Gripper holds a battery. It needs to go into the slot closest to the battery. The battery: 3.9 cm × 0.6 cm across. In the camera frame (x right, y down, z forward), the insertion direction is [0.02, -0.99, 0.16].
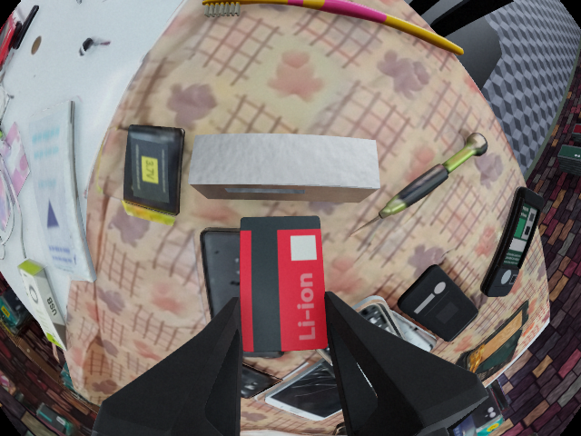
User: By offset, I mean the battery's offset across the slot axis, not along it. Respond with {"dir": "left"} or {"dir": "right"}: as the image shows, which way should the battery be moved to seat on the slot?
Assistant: {"dir": "left"}
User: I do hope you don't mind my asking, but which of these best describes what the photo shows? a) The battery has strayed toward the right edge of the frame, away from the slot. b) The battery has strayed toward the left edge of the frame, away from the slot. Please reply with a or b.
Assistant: a
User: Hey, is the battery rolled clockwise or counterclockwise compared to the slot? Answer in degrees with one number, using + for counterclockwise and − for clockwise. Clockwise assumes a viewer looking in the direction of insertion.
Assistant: -1
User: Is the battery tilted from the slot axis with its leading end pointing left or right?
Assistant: Left
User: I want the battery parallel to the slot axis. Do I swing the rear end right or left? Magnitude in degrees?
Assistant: 3 degrees left
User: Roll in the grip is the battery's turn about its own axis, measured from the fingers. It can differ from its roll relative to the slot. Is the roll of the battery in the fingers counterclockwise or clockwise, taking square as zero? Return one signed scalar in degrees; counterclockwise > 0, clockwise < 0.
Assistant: -1
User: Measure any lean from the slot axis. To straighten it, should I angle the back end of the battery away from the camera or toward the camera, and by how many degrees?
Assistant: Away from the camera, 10 degrees
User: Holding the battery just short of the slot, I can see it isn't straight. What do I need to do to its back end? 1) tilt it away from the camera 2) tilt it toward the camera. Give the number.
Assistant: 1
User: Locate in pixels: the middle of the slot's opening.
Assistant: (265, 190)
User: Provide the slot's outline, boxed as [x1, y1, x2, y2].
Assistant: [224, 188, 305, 193]
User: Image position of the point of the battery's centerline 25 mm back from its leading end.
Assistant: (281, 268)
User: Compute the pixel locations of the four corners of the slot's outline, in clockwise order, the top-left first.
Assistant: (224, 188), (305, 189), (304, 193), (227, 192)
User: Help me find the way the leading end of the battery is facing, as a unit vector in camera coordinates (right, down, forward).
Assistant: [-0.04, -0.95, 0.32]
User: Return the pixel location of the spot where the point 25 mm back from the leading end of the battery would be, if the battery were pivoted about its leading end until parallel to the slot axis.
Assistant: (278, 268)
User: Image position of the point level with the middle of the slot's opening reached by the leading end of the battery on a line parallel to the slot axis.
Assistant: (280, 191)
